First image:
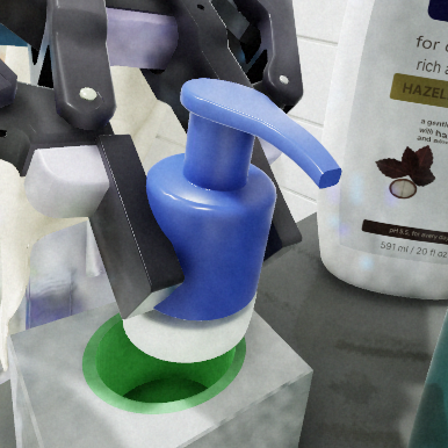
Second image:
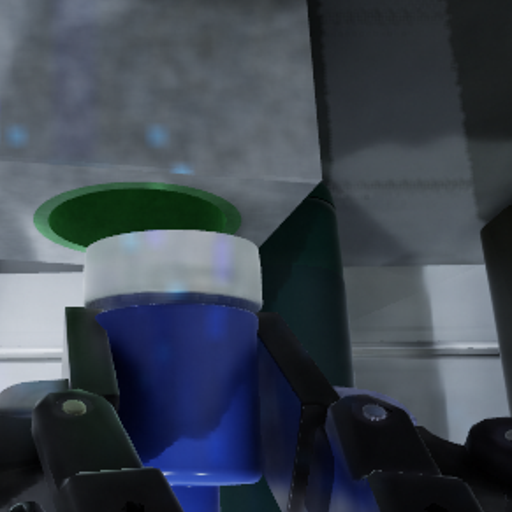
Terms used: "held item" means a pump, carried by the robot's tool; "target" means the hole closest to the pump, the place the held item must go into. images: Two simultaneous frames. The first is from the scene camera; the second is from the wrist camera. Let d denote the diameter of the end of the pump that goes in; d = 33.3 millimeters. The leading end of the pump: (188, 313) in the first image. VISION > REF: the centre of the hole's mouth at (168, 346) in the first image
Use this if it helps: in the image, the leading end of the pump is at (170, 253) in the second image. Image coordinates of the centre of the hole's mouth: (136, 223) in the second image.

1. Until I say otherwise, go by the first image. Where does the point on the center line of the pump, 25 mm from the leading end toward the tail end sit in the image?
(201, 236)
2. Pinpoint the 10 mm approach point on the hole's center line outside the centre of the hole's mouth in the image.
(170, 315)
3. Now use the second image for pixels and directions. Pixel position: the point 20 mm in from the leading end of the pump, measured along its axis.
(173, 357)
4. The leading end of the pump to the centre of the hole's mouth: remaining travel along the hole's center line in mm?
6 mm
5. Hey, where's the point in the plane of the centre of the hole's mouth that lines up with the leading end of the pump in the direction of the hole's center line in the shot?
(170, 222)
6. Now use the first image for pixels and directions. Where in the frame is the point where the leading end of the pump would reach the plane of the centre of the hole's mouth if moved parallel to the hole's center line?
(187, 332)
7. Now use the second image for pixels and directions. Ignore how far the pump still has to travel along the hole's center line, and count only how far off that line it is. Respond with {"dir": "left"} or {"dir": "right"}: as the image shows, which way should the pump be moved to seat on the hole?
{"dir": "left"}
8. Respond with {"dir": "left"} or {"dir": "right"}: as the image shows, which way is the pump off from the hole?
{"dir": "right"}
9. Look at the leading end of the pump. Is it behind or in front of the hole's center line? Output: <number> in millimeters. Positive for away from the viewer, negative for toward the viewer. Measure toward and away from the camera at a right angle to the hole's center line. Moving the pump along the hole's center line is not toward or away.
-1
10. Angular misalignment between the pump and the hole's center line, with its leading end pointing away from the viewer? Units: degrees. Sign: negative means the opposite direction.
-5.1
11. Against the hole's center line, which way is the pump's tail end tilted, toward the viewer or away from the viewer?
away
